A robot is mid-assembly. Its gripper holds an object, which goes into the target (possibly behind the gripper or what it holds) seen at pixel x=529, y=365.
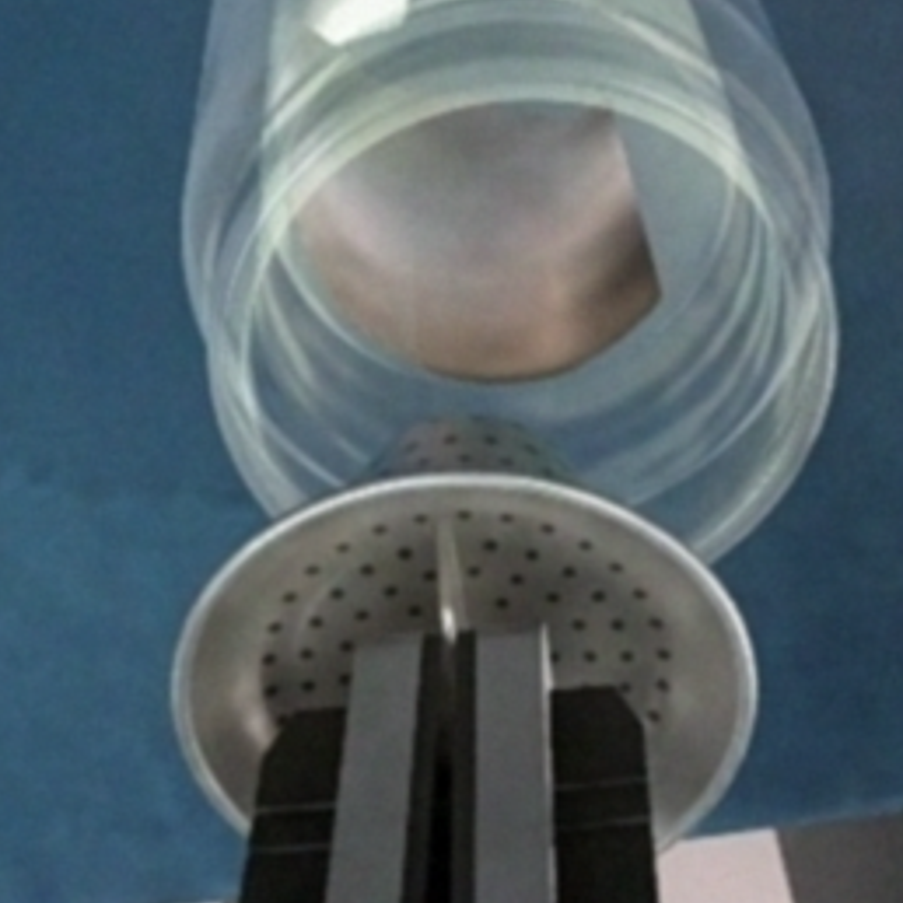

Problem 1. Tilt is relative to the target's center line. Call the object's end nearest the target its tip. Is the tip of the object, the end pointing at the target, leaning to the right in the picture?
Yes
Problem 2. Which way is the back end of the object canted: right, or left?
It's canted left.
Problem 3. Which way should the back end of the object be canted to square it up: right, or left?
It should be canted right.
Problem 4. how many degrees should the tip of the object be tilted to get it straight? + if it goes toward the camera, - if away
-5.3°
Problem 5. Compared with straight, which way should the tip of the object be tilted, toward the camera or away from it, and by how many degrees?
Away from the camera, 5.3°
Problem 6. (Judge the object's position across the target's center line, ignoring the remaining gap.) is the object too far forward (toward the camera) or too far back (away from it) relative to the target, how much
too far back, 12 mm
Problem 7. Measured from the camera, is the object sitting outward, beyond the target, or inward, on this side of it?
Outward
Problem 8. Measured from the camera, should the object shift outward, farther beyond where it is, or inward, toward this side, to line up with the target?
Inward
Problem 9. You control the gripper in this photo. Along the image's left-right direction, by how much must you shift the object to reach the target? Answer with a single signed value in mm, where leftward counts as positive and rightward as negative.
-7 mm
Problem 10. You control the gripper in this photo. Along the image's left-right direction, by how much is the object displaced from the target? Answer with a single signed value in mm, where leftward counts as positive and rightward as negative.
+7 mm
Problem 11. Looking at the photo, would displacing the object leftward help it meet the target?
No
